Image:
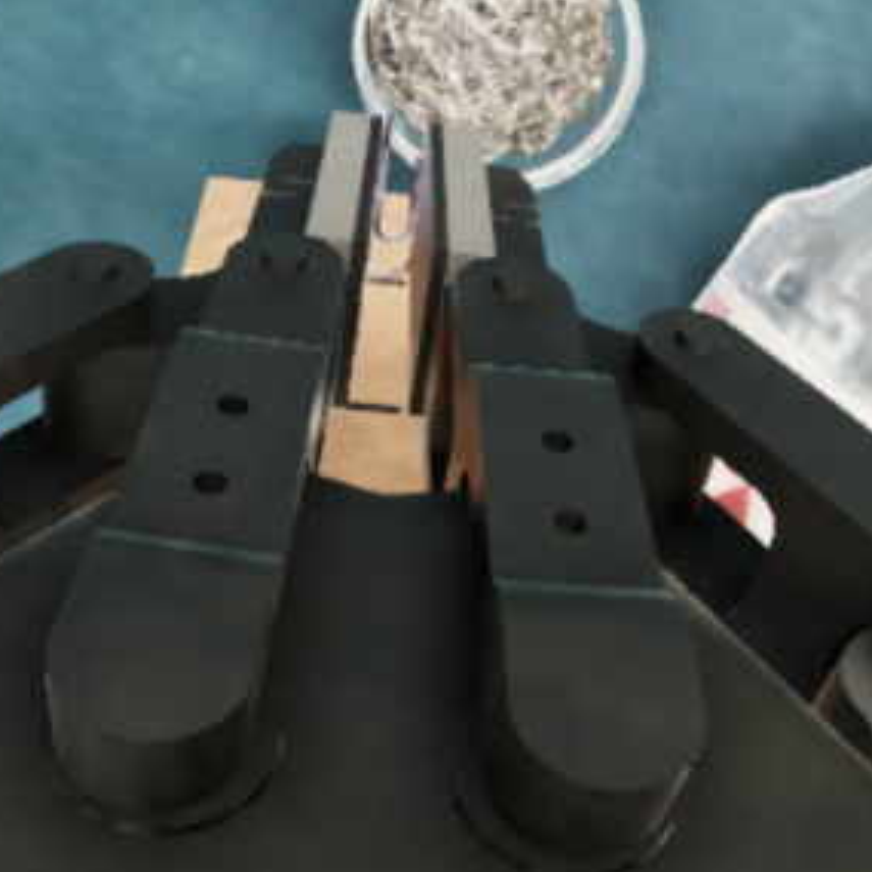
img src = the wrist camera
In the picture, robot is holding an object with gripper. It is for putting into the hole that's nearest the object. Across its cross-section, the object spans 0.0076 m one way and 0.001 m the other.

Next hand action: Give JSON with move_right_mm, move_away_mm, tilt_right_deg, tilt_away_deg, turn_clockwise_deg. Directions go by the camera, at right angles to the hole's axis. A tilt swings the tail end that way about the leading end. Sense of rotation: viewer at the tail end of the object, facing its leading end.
{"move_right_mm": 0.5, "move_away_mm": 0.0, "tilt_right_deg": -1, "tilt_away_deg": 1, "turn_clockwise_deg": 0}
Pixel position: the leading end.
(386, 276)
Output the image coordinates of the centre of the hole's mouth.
(373, 407)
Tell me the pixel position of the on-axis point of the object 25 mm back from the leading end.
(405, 128)
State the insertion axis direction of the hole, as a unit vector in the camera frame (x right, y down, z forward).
[-0.02, 0.80, 0.59]
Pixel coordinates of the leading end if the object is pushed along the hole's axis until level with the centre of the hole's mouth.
(370, 407)
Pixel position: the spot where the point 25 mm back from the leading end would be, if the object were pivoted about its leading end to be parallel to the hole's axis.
(402, 126)
